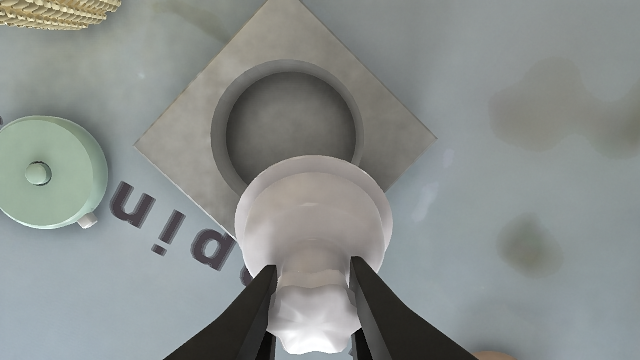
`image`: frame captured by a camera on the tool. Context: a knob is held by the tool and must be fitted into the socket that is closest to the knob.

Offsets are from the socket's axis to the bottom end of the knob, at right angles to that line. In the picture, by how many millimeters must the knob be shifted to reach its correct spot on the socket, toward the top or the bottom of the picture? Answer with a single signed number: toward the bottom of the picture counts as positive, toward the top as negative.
-29.5 mm
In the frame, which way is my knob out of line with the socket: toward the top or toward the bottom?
bottom
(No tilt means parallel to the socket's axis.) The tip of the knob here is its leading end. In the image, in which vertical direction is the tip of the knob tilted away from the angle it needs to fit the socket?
Up
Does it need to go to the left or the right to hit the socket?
left
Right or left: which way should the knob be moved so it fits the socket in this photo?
left
